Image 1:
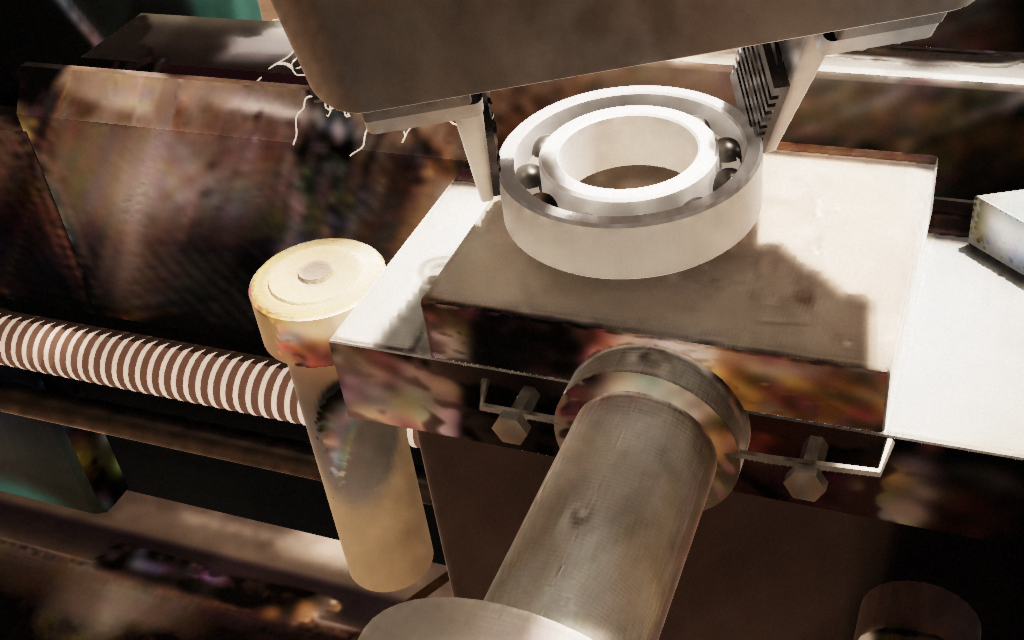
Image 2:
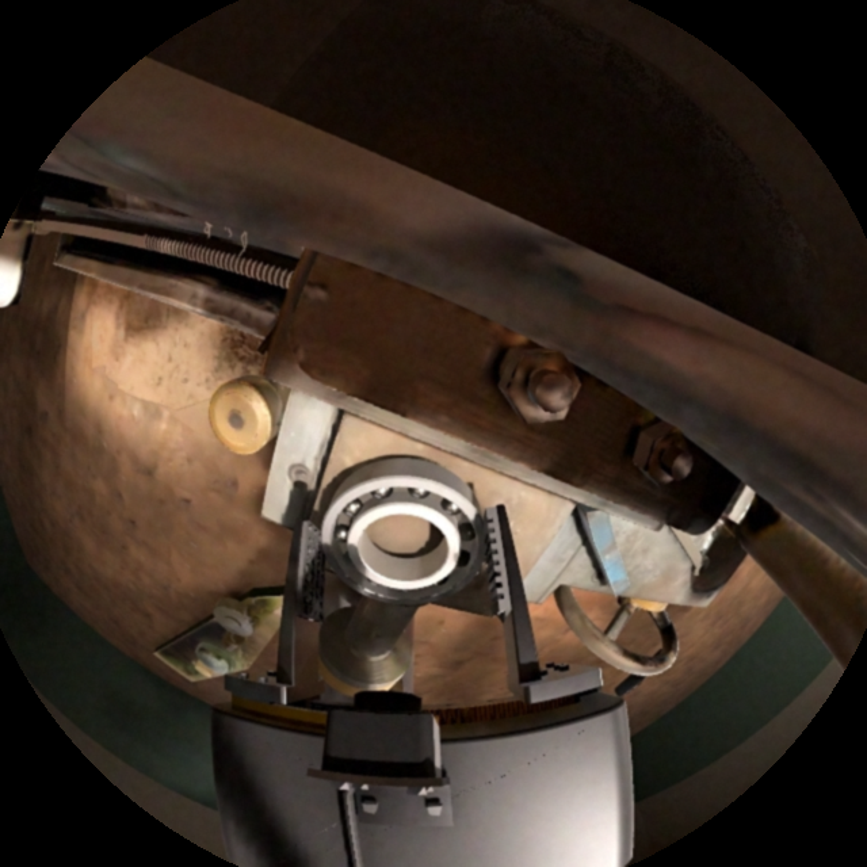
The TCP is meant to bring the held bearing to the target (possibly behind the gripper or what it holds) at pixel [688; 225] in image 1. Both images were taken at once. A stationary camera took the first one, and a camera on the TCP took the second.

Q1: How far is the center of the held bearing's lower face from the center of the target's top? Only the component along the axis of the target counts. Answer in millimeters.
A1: 5 mm
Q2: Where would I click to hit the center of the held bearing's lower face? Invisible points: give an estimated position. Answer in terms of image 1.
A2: (631, 202)
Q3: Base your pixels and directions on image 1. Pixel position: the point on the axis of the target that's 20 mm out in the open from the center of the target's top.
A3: (686, 161)
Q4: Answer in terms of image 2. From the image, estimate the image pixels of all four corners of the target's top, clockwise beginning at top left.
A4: (349, 393), (587, 490), (494, 618), (298, 561)
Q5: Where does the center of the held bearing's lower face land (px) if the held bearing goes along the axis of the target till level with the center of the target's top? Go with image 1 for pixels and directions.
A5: (632, 216)
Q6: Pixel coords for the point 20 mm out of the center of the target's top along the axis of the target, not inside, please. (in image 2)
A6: (438, 560)
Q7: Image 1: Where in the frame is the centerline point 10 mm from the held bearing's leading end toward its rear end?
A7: (629, 171)
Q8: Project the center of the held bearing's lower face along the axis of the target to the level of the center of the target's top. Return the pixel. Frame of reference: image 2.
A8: (405, 521)
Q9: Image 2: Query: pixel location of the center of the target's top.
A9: (436, 533)
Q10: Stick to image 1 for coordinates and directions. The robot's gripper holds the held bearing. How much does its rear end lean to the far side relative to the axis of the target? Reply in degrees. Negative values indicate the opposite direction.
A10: -1
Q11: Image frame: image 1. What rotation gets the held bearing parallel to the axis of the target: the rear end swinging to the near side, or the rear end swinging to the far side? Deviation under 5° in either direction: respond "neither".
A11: neither
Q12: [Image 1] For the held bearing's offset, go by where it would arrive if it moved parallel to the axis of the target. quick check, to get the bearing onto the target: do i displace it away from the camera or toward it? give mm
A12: toward the camera, 6 mm
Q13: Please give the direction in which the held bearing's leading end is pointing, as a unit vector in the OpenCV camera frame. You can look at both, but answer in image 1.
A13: [0.12, 0.77, 0.63]
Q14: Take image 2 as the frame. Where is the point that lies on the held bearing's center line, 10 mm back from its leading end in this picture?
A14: (404, 541)
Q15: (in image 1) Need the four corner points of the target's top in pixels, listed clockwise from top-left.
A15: (544, 120), (939, 155), (891, 373), (416, 301)
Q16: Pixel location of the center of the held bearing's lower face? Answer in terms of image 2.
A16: (405, 527)
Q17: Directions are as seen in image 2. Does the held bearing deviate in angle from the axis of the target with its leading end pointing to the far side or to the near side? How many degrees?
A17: 1° to the near side
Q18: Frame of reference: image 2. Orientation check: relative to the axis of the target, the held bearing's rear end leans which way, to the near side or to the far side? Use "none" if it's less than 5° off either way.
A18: none
